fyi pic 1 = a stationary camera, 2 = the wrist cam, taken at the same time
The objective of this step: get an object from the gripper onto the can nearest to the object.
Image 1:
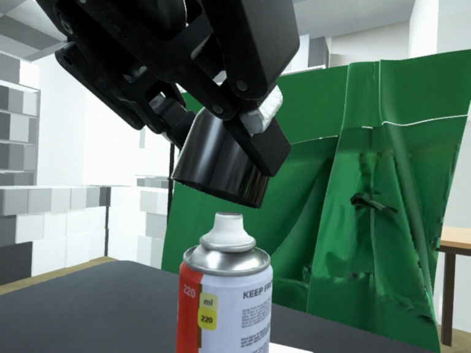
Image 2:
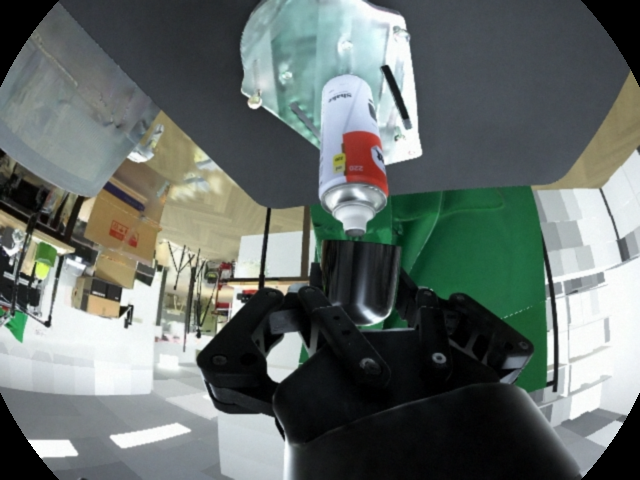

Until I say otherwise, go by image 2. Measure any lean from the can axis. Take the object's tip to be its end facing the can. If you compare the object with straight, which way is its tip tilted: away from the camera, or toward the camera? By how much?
Toward the camera, 17 degrees
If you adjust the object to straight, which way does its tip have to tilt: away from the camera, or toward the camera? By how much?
Away from the camera, 17 degrees
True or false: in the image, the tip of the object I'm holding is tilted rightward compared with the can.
True
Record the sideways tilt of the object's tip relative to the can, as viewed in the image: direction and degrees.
Right, 7°
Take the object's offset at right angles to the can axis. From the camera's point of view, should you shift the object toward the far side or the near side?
The far side
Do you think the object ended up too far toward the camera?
Yes
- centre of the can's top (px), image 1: (229, 213)
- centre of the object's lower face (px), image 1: (216, 194)
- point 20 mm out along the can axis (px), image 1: (230, 178)
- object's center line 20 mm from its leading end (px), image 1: (227, 161)
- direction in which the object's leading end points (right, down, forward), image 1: [-0.32, 0.93, -0.17]
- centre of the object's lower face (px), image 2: (362, 243)
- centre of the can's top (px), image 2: (355, 232)
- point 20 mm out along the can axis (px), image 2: (355, 260)
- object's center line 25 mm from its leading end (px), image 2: (358, 281)
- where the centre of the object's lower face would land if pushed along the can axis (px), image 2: (361, 228)
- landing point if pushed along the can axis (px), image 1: (215, 213)
